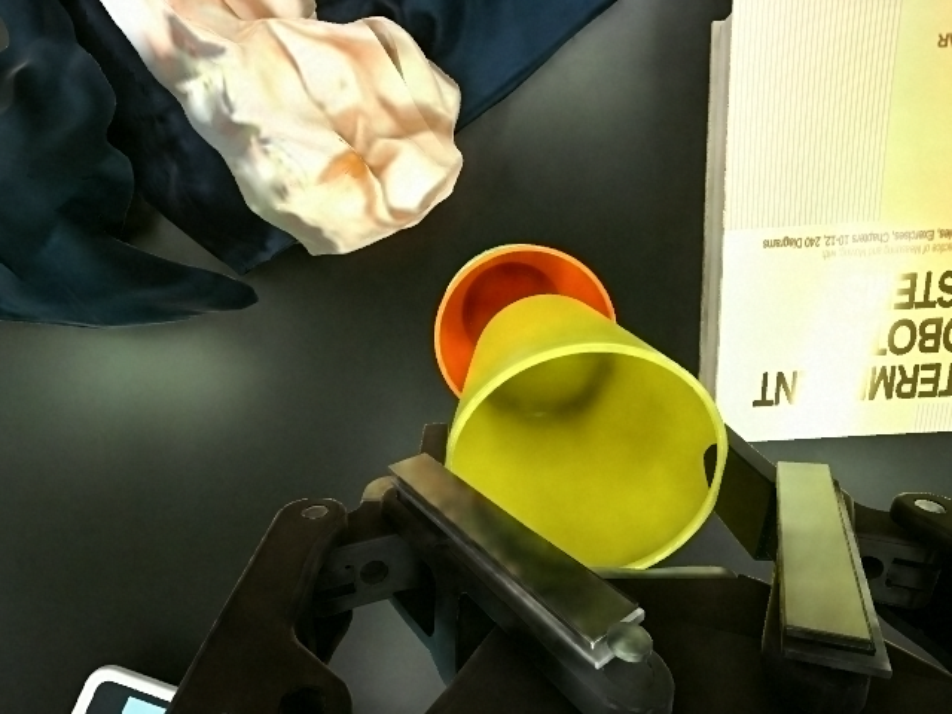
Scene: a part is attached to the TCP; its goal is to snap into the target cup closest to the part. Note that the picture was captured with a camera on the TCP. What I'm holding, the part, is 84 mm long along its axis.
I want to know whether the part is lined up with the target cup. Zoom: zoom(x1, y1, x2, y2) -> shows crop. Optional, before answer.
zoom(370, 230, 780, 640)
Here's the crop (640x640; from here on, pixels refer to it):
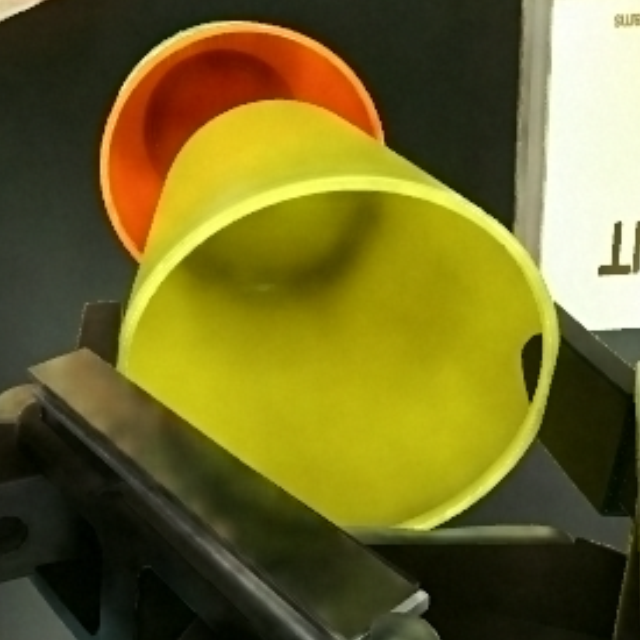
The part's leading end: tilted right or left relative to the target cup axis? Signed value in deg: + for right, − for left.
-1
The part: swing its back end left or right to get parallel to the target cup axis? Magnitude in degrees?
Left, 1 deg
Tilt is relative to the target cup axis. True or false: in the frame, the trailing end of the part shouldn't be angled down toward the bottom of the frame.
True
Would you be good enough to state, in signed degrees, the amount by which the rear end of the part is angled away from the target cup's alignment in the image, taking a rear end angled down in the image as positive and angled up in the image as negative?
+10°
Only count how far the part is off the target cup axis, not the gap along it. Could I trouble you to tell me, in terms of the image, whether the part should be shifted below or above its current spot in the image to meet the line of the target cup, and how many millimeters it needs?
Above, 6.5 mm
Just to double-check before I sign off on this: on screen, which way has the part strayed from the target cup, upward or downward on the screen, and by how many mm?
Downward, 6.5 mm
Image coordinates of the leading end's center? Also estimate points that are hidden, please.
(269, 198)
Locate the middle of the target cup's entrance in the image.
(243, 169)
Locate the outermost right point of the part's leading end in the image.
(367, 197)
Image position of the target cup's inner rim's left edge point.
(107, 169)
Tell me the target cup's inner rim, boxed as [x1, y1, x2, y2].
[107, 30, 378, 297]
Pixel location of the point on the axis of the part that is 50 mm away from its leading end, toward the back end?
(302, 290)
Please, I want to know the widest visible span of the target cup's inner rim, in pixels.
272 px
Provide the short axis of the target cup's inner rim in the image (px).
262 px
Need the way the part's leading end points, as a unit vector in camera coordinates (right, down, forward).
[-0.02, -0.39, 0.92]
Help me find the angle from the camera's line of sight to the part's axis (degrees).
24 deg
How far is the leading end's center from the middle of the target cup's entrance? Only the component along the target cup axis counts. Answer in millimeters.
Unclear from nearly end-on: probably 0 to 16 mm. A look from the side would help.
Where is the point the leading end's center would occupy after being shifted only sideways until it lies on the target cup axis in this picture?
(246, 174)
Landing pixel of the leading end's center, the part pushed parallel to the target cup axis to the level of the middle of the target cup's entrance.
(266, 192)
